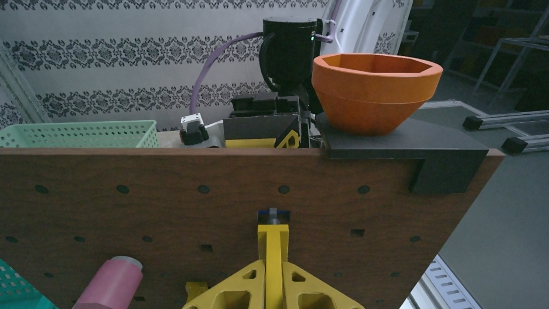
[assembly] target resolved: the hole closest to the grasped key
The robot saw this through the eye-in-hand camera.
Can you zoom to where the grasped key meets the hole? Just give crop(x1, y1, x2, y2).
crop(200, 159, 350, 309)
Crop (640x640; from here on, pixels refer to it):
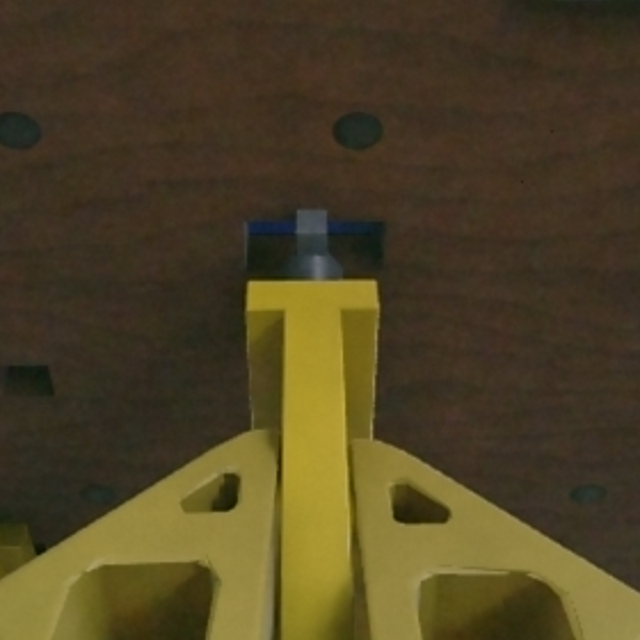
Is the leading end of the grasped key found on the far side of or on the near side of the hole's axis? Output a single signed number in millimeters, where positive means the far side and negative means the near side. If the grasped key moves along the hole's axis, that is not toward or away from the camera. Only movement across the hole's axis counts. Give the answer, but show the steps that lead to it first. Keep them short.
Leading end at (310, 253), hole at (314, 246)
Gap along the axis ≈ 1.1 mm
Pushed straight in, it lands at (310, 246)
Its miss has a component of 0.6 px to the far side
Scale that way ≈ 5.24 px/mm
Offset = 0.6 / 5.24 = 0.1 mm
Final answer: 0.1
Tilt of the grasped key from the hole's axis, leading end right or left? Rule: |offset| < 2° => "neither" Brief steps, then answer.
Leading end at (310, 253)
30 mm back along its center line: (313, 478)
If it were straight, that would be at (310, 485)
The difference has a component of 3.2 px right
At about 9.8 px/mm, that's 3.2 / 9.8 = 0.3 mm
Its tail end leans asin(0.3 / 30) = 1° that way, so its leading end points left
Final answer: neither
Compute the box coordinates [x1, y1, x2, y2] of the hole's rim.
[243, 222, 385, 268]
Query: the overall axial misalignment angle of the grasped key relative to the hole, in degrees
3°
